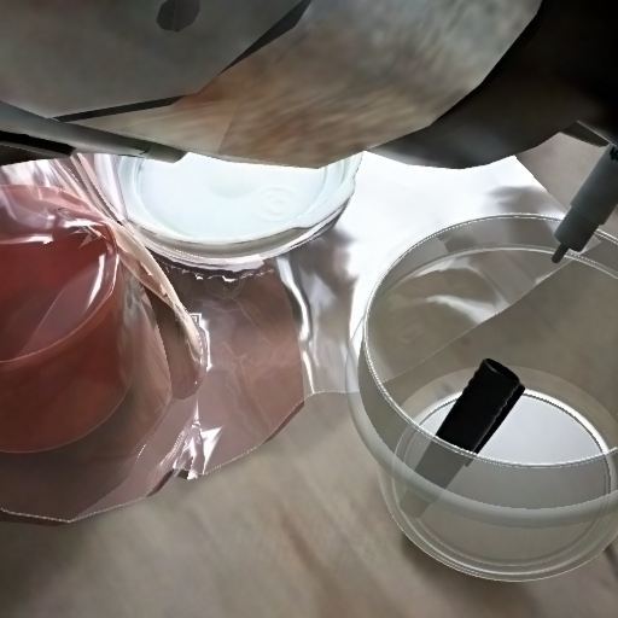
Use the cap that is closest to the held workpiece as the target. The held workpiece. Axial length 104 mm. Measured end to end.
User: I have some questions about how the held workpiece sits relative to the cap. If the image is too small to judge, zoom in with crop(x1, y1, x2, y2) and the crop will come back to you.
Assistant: crop(338, 200, 618, 480)
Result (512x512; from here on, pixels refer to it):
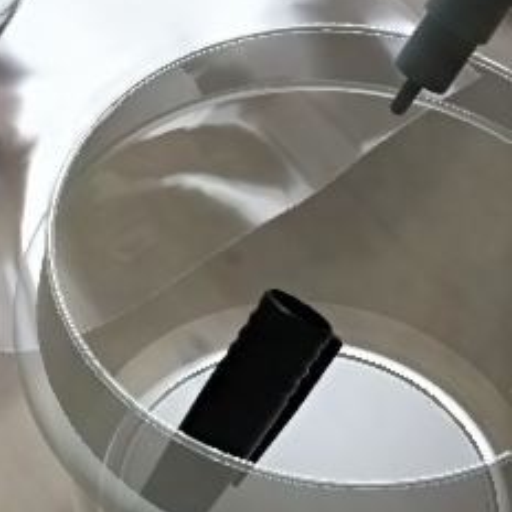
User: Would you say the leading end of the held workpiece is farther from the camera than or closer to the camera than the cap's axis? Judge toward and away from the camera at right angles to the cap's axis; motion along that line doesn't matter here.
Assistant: Closer
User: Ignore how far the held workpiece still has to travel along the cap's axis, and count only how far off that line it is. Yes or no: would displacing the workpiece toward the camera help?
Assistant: No
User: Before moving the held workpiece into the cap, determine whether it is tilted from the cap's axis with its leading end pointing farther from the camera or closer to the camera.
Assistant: Farther
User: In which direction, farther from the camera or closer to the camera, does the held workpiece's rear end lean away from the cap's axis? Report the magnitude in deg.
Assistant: 10° closer
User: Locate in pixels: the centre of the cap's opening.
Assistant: (301, 310)
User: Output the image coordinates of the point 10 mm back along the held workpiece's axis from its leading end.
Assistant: (430, 60)
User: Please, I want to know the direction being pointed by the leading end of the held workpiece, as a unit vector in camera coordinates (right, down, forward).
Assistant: [-0.47, 0.78, 0.41]
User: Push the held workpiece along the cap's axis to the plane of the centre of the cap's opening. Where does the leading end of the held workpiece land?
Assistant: (272, 298)
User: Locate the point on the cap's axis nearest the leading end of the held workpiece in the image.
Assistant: (422, 127)
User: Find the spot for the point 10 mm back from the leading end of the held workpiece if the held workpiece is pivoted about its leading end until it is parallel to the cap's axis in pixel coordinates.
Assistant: (430, 58)
